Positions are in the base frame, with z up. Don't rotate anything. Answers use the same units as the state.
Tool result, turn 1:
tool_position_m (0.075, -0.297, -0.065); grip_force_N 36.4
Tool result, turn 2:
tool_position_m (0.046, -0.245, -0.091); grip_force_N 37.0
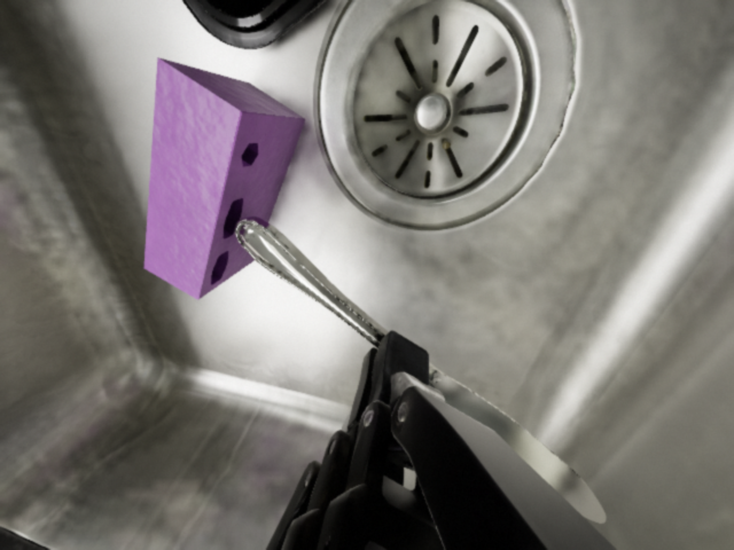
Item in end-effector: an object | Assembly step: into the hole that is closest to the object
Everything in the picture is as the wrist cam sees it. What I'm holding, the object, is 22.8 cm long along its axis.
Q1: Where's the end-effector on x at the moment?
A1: 0.046
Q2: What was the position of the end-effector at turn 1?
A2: (0.075, -0.297, -0.065)
